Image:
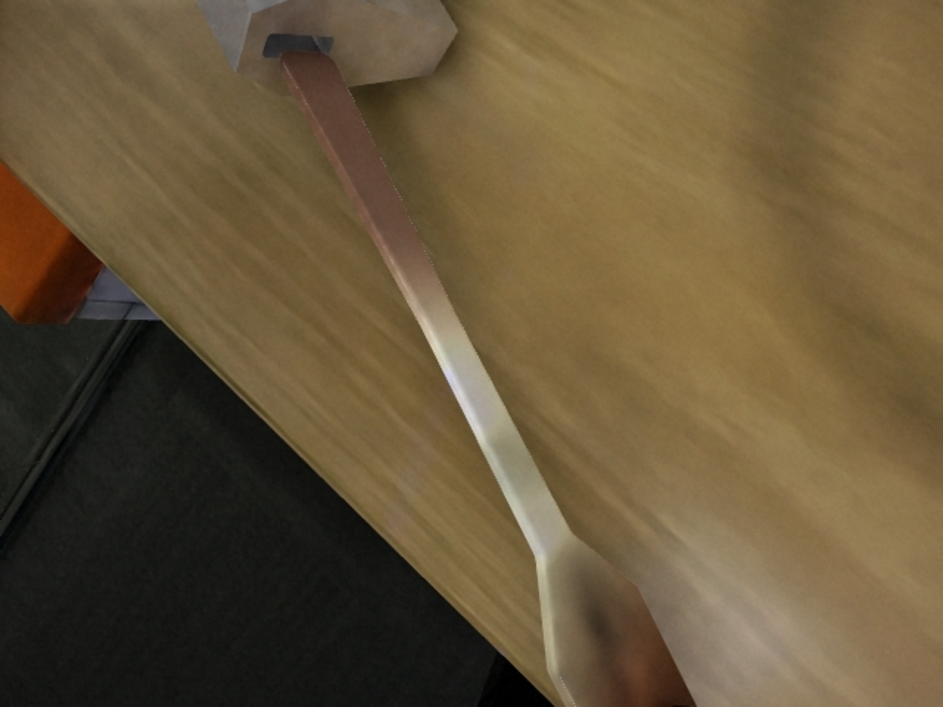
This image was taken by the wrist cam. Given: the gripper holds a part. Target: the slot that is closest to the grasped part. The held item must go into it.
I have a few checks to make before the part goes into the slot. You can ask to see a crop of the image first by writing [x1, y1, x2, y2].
[210, 30, 440, 260]
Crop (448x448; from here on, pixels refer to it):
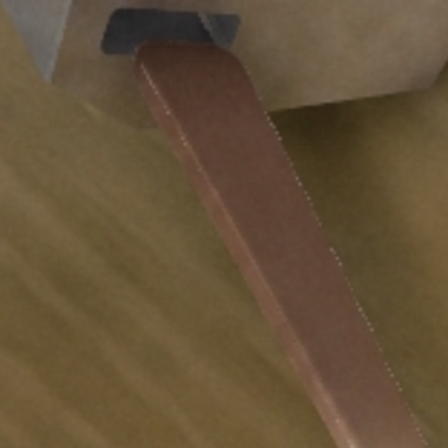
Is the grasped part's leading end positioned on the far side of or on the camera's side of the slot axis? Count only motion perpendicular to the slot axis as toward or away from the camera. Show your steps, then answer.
Leading end at (178, 49), slot at (172, 34)
Gap along the axis ≈ 0.5 mm
Pushed straight in, it lands at (176, 45)
Its miss has a component of 10.9 px away from the camera
Scale that way ≈ 7.32 px/mm
Offset = 10.9 / 7.32 = 1.5 mm
Answer: Far side
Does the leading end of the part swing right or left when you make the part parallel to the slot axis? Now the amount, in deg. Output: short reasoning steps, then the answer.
Leading end at (178, 49)
30 mm back along its center line: (308, 300)
If it were straight, that would be at (321, 298)
The difference has a component of 12.4 px left
At about 10.28 px/mm, that's 12.4 / 10.28 = 1.2 mm
Its rear end leans asin(1.2 / 30) = 2° that way, so its leading end points right
Answer: Left, 2°
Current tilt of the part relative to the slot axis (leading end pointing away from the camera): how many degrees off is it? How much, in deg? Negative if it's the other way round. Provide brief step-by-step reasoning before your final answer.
Leading end at (178, 49)
30 mm back along its center line: (308, 300)
If it were straight, that would be at (321, 298)
The difference has a component of 3.7 px towards the camera
At about 4.62 px/mm, that's 3.7 / 4.62 = 0.8 mm
Its rear end leans asin(0.8 / 30) = 2° that way, so its leading end points away from the camera
Answer: 2
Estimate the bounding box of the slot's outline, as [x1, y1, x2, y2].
[97, 6, 244, 58]
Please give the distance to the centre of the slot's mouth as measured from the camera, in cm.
12.4 cm
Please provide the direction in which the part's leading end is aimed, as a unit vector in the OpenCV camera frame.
[-0.46, -0.88, 0.12]
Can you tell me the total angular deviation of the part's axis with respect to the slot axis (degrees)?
3°
